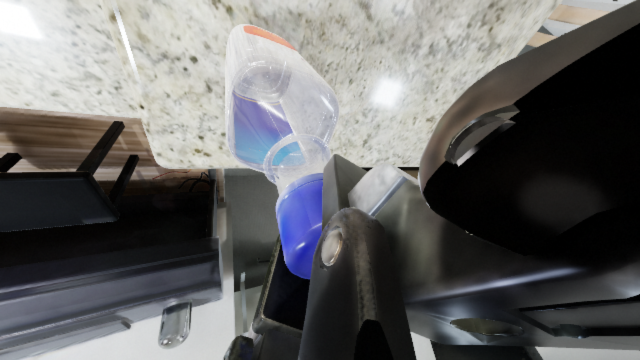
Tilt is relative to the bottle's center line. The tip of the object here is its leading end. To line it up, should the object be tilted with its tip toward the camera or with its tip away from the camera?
Tilt it 10° with its tip toward the camera.
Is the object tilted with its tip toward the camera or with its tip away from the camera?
It's tilted 10° with its tip away from the camera.
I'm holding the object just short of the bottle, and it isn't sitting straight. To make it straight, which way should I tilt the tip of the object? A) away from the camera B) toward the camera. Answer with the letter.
B
